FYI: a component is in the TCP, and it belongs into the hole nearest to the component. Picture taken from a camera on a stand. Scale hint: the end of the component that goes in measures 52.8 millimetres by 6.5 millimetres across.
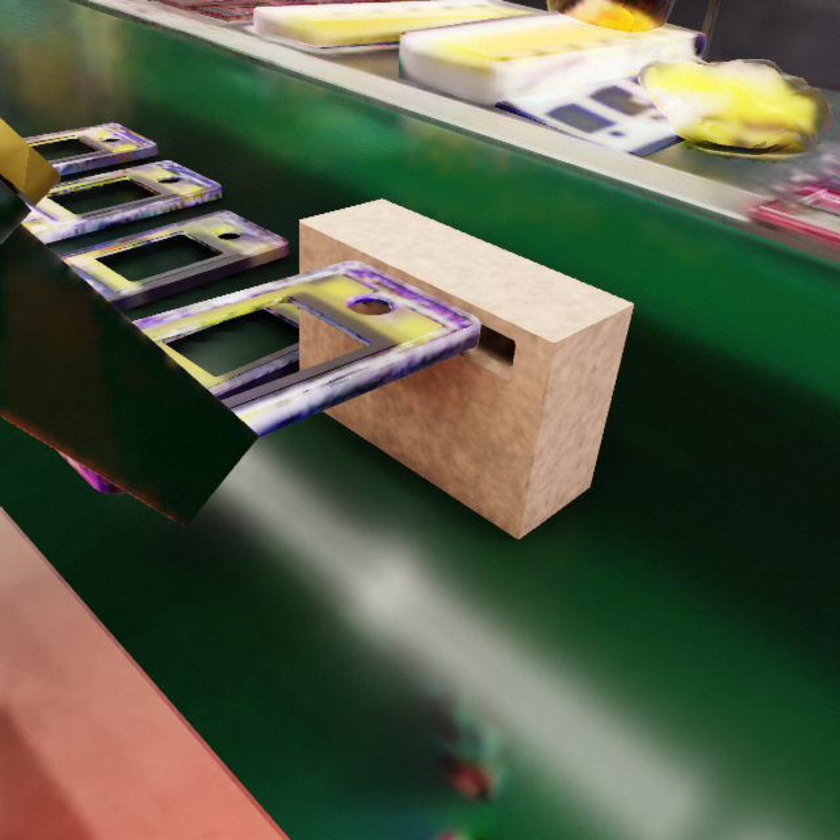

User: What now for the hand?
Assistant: Shift the component 7.2 mm toward the bottom of the picture. Then slide it straight in.
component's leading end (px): (417, 298)
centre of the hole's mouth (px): (432, 320)
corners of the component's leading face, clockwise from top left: (358, 258), (485, 319), (482, 342), (358, 279)
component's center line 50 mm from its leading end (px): (267, 348)
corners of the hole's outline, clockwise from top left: (362, 266), (516, 341), (510, 380), (361, 302)
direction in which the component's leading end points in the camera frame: [0.72, -0.33, 0.61]
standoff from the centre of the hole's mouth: 1.6 mm
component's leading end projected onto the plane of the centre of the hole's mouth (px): (421, 296)
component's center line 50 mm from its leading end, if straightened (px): (271, 352)
